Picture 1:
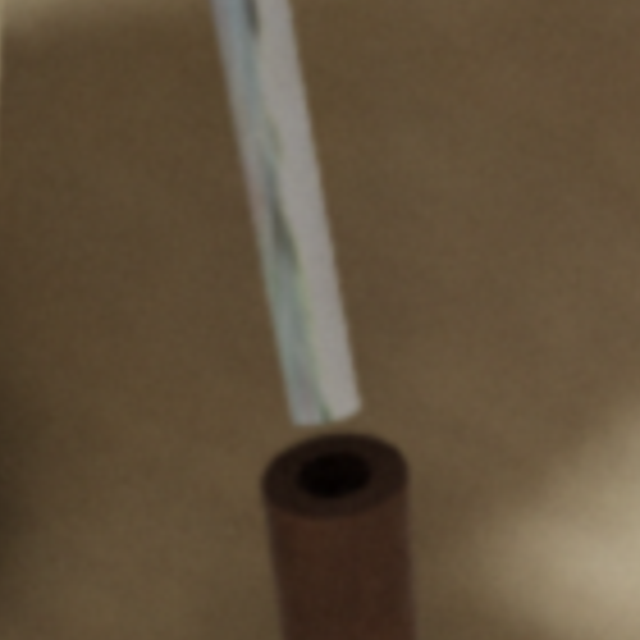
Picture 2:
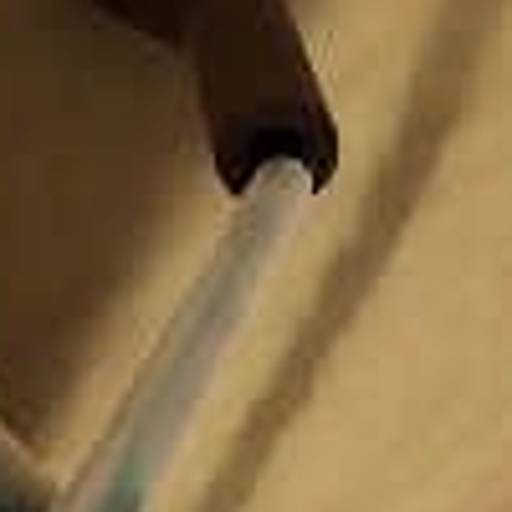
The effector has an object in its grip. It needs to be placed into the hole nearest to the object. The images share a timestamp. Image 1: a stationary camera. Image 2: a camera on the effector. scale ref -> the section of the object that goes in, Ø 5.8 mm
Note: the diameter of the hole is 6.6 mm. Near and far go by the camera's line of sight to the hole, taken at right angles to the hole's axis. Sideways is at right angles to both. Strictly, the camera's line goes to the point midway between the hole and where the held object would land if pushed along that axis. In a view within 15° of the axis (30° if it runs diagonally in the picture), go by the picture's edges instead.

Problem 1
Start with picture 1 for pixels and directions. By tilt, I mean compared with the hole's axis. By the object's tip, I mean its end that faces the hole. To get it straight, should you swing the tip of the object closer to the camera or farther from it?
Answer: farther
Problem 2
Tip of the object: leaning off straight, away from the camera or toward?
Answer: Toward
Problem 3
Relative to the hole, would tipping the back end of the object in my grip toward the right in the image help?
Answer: Yes
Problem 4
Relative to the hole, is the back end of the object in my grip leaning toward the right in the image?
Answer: No
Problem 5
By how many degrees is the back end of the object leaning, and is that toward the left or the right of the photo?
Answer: 5°, toward the left.
